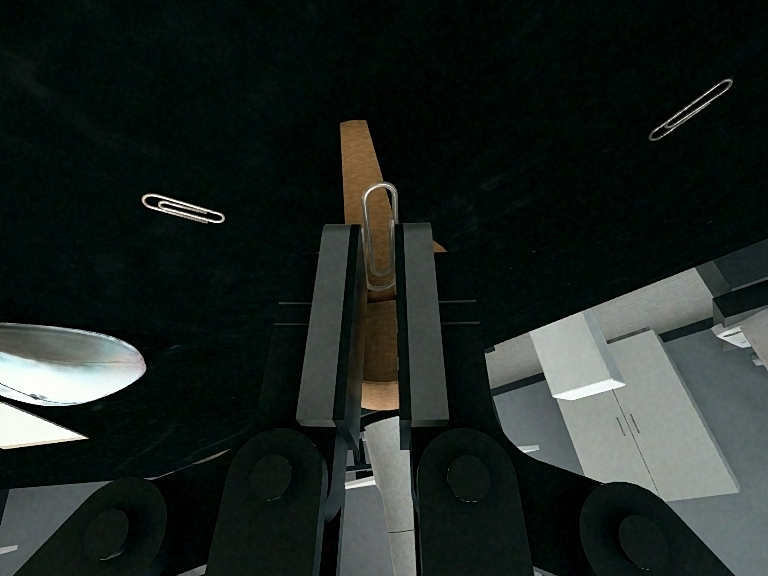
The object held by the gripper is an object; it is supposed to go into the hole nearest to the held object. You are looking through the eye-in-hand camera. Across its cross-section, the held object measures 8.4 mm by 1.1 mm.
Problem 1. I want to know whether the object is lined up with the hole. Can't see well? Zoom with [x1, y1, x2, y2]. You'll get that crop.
[290, 210, 480, 400]
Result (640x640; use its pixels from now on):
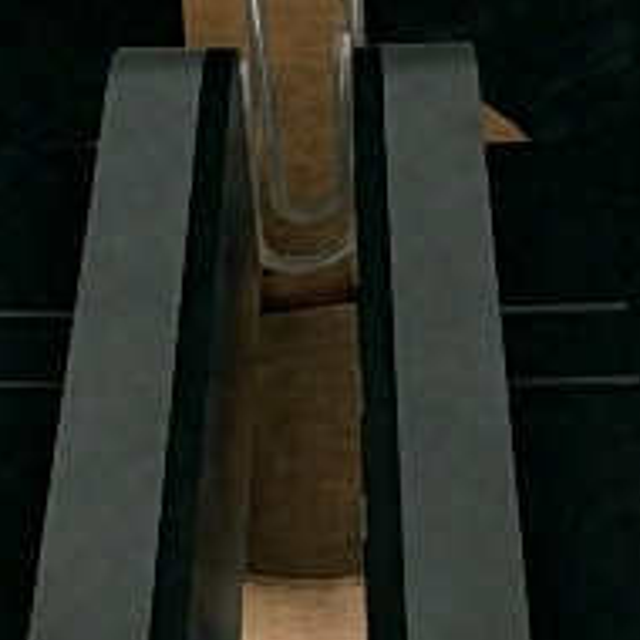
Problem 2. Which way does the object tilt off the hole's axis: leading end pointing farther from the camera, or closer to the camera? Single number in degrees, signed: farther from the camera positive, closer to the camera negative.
-12
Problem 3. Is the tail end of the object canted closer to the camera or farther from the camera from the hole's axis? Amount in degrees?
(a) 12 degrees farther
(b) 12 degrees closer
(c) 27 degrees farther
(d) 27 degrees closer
a
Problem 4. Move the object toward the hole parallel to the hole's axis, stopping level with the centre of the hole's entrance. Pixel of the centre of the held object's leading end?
[312, 322]
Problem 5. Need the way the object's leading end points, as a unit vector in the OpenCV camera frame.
[0.03, 0.64, 0.76]
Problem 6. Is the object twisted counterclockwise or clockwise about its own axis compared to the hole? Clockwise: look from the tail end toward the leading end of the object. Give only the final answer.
counterclockwise
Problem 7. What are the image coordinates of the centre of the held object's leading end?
[311, 268]
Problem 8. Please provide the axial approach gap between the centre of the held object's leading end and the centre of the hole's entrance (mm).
8.5 mm
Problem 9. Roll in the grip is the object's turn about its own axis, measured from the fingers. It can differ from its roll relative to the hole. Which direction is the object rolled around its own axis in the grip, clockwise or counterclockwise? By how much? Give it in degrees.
counterclockwise, 16 degrees
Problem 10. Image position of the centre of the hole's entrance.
[310, 289]
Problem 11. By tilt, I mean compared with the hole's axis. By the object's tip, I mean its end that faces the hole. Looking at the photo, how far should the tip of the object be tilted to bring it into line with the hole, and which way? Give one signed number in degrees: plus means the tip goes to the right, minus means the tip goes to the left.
-2°
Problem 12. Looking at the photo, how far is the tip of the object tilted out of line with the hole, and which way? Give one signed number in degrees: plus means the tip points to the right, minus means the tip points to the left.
2°
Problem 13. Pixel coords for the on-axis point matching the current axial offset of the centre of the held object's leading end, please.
[309, 233]
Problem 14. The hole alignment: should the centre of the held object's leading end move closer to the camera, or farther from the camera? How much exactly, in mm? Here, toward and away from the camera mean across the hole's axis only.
farther, 2.8 mm
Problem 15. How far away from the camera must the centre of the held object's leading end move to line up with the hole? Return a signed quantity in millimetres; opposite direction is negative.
2.8
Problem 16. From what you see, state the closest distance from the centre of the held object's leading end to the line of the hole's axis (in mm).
2.8 mm
